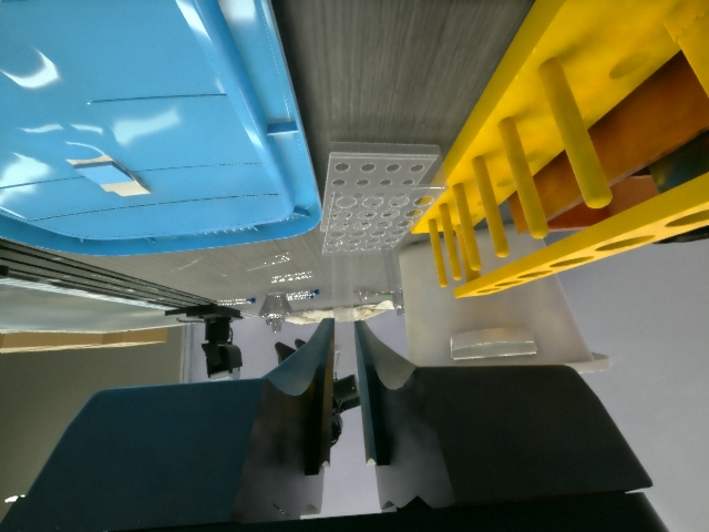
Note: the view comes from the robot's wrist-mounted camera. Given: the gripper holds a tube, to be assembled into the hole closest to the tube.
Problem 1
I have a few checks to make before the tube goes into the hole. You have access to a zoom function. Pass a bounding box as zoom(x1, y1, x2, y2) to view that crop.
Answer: zoom(280, 150, 430, 300)
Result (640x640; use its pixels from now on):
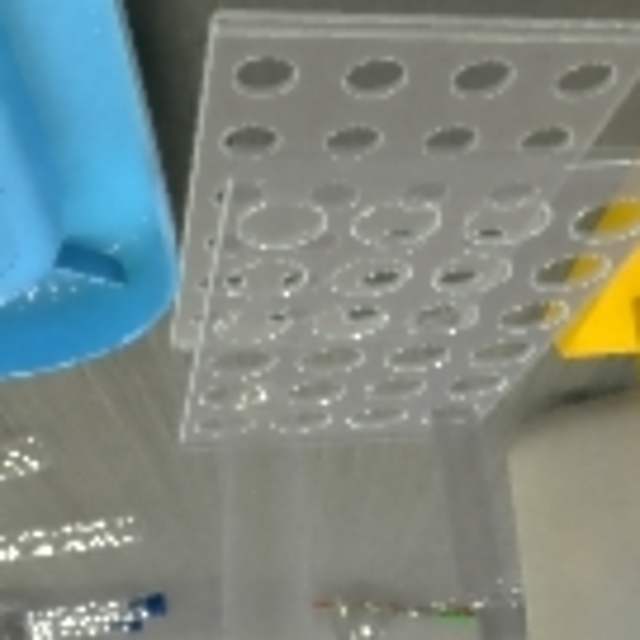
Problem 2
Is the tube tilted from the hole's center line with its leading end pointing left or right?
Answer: right
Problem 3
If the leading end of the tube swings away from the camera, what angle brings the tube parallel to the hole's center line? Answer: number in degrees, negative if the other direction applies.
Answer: -10
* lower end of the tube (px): x=258, y=385
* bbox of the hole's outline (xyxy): [239, 204, 325, 247]
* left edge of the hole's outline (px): x=238, y=231
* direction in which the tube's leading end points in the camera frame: [-0.05, -0.90, 0.43]
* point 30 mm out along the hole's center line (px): x=302, y=405
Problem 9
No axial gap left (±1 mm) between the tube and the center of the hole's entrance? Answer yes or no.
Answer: no
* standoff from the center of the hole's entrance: 25.9 mm
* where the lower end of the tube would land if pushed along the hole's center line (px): x=242, y=231
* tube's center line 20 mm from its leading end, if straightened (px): x=272, y=512
